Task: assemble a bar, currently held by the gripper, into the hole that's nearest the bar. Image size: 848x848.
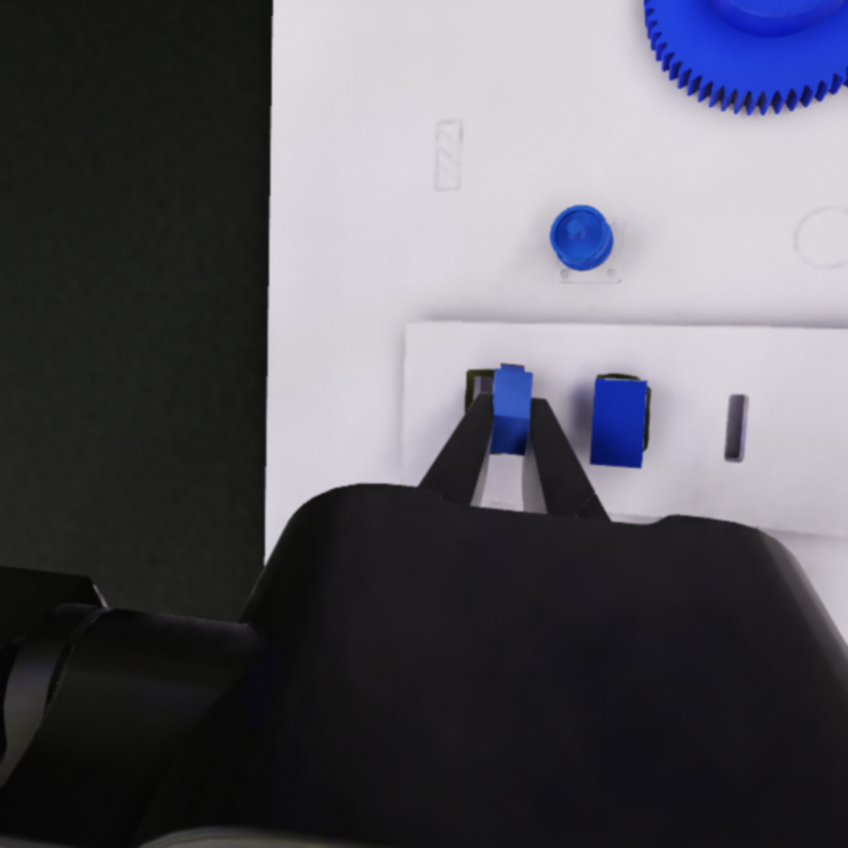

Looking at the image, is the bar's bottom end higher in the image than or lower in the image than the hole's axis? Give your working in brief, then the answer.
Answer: Leading end at (509,395), hole at (484,411)
Gap along the axis ≈ 3.9 mm
Pushed straight in, it lands at (512,395)
Its miss has a component of 16.5 px toward the top of the picture
Scale that way ≈ 3.58 px/mm
Offset = 16.5 / 3.58 = 4.6 mm
Final answer: Higher
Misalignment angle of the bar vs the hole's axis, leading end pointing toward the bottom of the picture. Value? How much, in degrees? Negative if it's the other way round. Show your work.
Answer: Leading end at (509,395)
20 mm back along its center line: (509,424)
If it were straight, that would be at (492,398)
The difference has a component of 26.4 px toward the bottom of the picture
At about 4.09 px/mm, that's 26.4 / 4.09 = 6.5 mm
Its rear end leans asin(6.5 / 20) = 19° that way, so its leading end points toward the top of the picture
Final answer: -19
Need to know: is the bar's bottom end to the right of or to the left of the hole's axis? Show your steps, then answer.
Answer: Leading end at (509,395), hole at (484,411)
Gap along the axis ≈ 3.9 mm
Pushed straight in, it lands at (512,395)
Its miss has a component of 27.0 px to the right
Scale that way ≈ 3.52 px/mm
Offset = 27.0 / 3.52 = 7.7 mm
Final answer: Right
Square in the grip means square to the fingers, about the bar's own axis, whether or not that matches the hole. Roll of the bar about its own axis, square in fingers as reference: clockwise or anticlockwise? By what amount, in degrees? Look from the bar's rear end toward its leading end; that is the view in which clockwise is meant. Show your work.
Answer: Across its leading end, its midline runs from (497,394) to (520,396)
Square in the fingers, that would run from (497,394) to (520,396)
So it's rolled about 0°
Final answer: 0°
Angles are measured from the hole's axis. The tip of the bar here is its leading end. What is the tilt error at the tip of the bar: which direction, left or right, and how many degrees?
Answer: Left, 11°
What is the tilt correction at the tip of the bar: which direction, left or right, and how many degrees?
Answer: Right, 11°
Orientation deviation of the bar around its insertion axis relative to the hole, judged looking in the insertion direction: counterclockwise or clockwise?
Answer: clockwise
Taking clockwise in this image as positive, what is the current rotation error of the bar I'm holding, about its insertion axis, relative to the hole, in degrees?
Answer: +5°
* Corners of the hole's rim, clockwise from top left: (473,376), (499,377), (496,446), (470,444)
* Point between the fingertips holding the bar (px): (505,409)
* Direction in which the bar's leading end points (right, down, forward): [0.11, -0.39, 0.91]
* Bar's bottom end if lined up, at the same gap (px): (481,411)
